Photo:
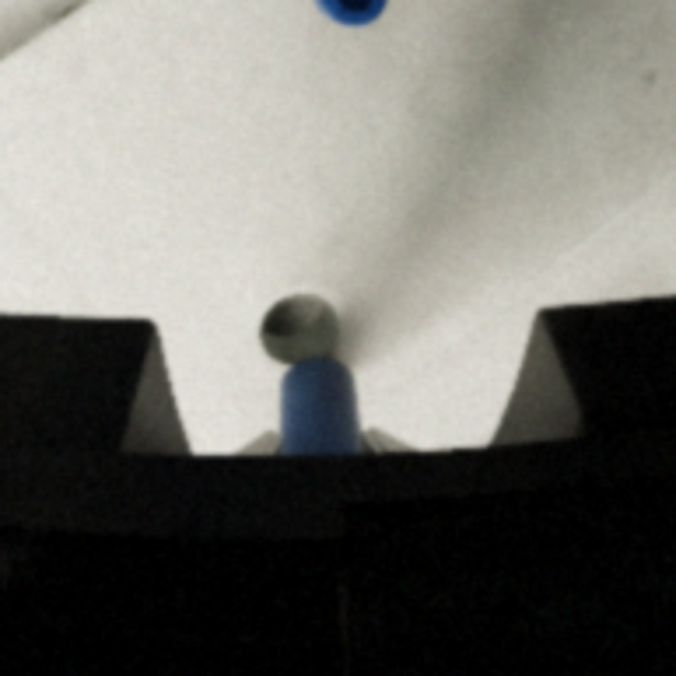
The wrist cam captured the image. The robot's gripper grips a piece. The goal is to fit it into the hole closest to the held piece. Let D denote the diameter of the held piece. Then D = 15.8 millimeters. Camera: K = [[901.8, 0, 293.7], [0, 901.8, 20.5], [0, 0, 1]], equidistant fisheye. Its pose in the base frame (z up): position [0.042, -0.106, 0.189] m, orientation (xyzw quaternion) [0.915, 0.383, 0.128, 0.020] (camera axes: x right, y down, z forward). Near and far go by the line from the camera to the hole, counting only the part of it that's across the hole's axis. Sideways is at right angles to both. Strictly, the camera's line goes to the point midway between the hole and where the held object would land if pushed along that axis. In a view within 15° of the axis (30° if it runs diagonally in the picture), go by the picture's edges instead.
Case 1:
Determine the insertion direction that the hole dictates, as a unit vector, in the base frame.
[0.00, 0.00, -1.00]
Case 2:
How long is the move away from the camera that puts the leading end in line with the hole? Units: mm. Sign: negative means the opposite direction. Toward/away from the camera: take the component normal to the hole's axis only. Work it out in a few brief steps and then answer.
Leading end at (318, 387), hole at (300, 330)
Gap along the axis ≈ 7.9 mm
Pushed straight in, it lands at (309, 369)
Its miss has a component of 38.9 px farther from the camera
Scale that way ≈ 3.92 px/mm
Offset = 38.9 / 3.92 = 9.9 mm
So: -9.9
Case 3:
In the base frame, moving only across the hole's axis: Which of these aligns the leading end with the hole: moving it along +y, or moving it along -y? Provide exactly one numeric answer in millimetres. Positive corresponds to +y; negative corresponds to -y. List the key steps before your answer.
Move right ≈ 2.0 mm, along [0.36, 0.93, 0.00]
Move farther from the camera ≈ -9.9 mm, along [0.93, -0.36, 0.00]
y: 2.0 × 0.93 + -9.9 × -0.36 = 5.4 mm
So: 5.4
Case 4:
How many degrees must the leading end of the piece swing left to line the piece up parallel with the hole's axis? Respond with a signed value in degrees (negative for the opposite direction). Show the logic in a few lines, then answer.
Leading end at (318, 387)
20 mm back along its center line: (320, 440)
If it were straight, that would be at (343, 438)
The difference has a component of 21.6 px left
At about 5.27 px/mm, that's 21.6 / 5.27 = 4.1 mm
Its back end leans asin(4.1 / 20) = 12° that way, so its leading end points right
So: 12
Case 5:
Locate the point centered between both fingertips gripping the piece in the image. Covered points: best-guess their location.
(317, 447)
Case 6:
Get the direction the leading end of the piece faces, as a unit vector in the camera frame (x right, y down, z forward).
[0.00, -0.14, 0.99]
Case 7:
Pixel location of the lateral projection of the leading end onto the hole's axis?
(308, 347)
